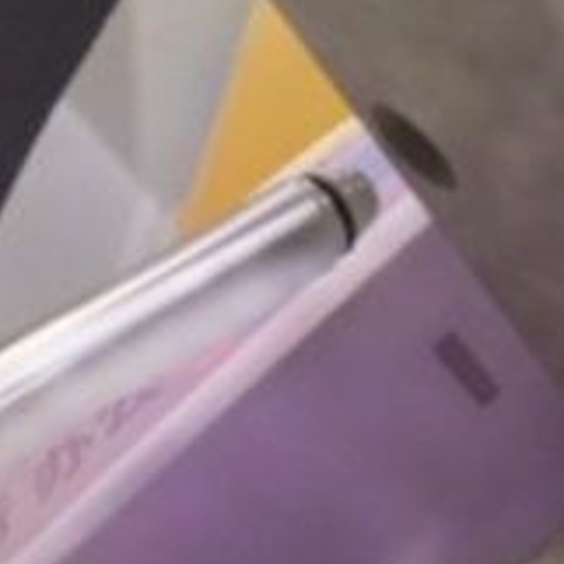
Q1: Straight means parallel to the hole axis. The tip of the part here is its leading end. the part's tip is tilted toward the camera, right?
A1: no
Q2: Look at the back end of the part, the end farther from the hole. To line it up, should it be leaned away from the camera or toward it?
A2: Away
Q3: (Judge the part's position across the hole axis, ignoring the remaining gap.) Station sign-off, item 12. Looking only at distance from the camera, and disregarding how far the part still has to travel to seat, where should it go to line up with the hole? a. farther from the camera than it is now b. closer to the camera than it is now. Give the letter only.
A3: b
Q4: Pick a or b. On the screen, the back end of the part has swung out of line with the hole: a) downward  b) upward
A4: b
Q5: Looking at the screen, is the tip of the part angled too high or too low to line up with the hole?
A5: Too low
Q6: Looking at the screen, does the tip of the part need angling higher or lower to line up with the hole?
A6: Higher
